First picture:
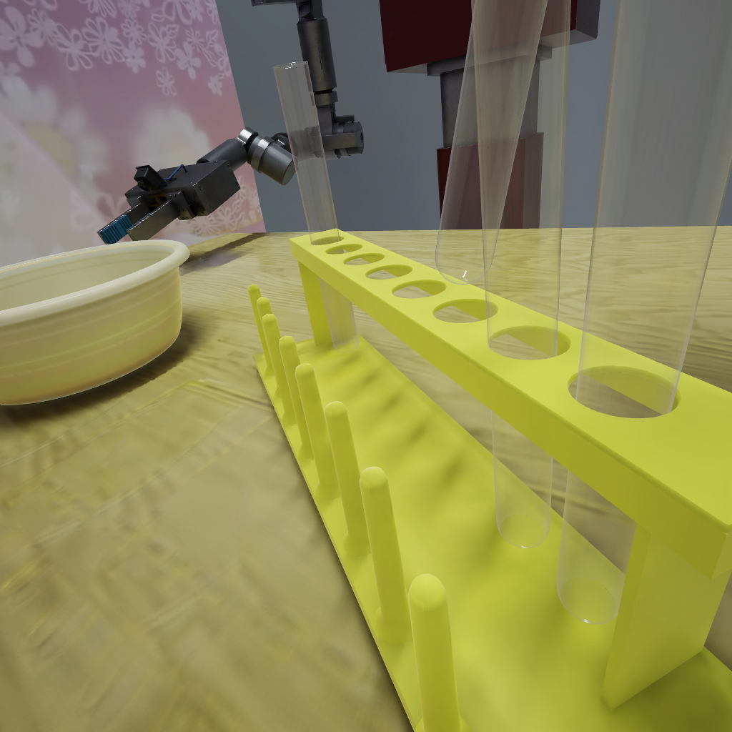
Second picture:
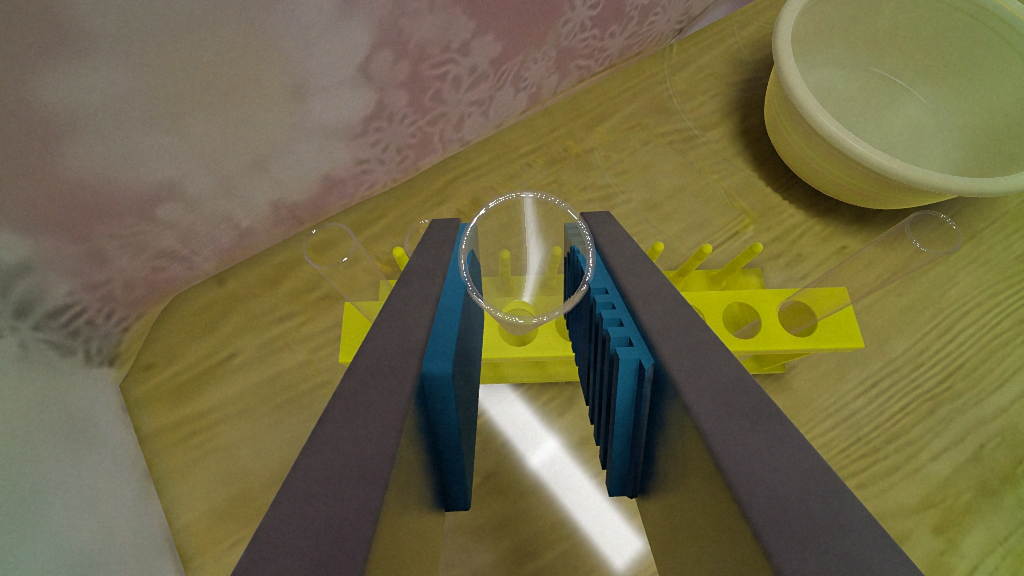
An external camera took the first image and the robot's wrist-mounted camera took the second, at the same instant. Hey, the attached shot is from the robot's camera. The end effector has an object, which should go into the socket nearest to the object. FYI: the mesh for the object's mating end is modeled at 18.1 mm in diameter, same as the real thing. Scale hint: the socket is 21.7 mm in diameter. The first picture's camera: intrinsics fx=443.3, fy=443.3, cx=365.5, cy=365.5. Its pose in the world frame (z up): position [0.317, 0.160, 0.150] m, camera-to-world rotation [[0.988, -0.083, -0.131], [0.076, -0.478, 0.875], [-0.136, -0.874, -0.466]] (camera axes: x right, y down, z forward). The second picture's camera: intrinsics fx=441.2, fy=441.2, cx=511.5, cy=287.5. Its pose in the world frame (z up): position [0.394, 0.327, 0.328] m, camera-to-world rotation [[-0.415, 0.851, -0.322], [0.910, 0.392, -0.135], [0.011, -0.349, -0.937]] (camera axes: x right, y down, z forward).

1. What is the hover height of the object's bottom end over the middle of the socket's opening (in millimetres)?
10.0
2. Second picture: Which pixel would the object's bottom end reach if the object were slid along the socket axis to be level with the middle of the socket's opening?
(517, 323)
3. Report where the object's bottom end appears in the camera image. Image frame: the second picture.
(518, 318)
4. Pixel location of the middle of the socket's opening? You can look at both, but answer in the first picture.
(464, 310)
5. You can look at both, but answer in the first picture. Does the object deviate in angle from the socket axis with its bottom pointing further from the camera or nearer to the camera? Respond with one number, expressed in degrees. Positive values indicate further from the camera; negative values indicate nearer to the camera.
-6.1
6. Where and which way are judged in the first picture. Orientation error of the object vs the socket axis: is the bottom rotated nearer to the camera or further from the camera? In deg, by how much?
6.1° nearer
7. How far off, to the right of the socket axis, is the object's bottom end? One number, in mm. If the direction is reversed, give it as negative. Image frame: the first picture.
-1.7
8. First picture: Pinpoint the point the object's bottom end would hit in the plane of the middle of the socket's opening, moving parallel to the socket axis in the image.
(459, 312)
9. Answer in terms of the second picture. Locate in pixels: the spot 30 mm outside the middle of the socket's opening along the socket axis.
(519, 311)
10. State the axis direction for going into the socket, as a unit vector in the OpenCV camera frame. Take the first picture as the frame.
[0.14, 0.87, 0.47]
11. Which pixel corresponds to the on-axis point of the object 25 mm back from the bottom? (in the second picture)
(518, 316)
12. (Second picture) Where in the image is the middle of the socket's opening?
(518, 327)
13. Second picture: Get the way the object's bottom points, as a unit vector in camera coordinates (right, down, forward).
[0.01, 0.12, 0.99]
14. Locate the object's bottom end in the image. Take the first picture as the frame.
(458, 284)
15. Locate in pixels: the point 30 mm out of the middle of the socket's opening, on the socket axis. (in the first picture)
(461, 220)
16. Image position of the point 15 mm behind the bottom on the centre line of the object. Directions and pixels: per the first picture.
(467, 237)
